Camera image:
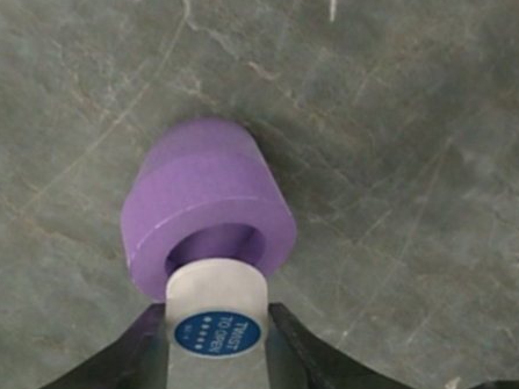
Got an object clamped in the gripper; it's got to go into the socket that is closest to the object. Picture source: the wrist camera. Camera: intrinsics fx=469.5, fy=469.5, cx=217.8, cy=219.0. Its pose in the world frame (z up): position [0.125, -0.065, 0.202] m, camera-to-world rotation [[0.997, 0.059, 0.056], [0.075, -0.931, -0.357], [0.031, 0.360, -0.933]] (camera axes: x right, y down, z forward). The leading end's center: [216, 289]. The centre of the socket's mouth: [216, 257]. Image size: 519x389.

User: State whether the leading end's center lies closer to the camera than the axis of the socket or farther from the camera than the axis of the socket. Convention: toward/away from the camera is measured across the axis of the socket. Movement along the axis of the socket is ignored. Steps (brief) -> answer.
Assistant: Leading end at [216, 289], socket at [216, 257]
Gap along the axis ≈ 8.7 mm
Pushed straight in, it lands at [209, 267]
Its miss has a component of 6.8 px farther from the camera
Scale that way ≈ 1.73 px/mm
Offset = 6.8 / 1.73 = 3.9 mm
So: farther

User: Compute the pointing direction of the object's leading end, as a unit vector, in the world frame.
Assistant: [-0.02, 0.42, -0.91]

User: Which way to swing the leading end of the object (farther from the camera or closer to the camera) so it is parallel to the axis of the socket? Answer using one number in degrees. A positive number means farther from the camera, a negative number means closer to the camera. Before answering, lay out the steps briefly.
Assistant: Leading end at [216, 289]
10 mm back along its center line: [217, 317]
If it were straight, that would be at [225, 318]
The difference has a component of 1.8 px closer to the camera
At about 1.55 px/mm, that's 1.8 / 1.55 = 1.2 mm
Its rear end leans asin(1.2 / 10) = 7° that way, so its leading end points farther from the camera
So: -7

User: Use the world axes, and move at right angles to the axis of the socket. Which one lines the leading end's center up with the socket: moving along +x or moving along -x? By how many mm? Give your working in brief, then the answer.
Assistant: Move right ≈ 2.9 mm, along [0.93, 0.35, -0.12]
Move farther from the camera ≈ -3.9 mm, along [0.24, -0.82, -0.52]
x: 2.9 × 0.93 + -3.9 × 0.24 = 1.8 mm
So: 1.8 mm +x

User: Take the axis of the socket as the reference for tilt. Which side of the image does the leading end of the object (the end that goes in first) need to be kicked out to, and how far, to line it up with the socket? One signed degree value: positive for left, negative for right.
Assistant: 14°

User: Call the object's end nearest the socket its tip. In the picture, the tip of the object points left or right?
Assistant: right

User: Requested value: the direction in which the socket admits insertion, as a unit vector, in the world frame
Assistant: [-0.28, 0.45, -0.85]

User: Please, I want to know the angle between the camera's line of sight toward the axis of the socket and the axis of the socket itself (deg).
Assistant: 56

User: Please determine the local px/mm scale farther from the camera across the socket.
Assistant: 1.8

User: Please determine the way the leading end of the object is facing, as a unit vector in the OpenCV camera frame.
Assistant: [-0.02, -0.72, 0.69]
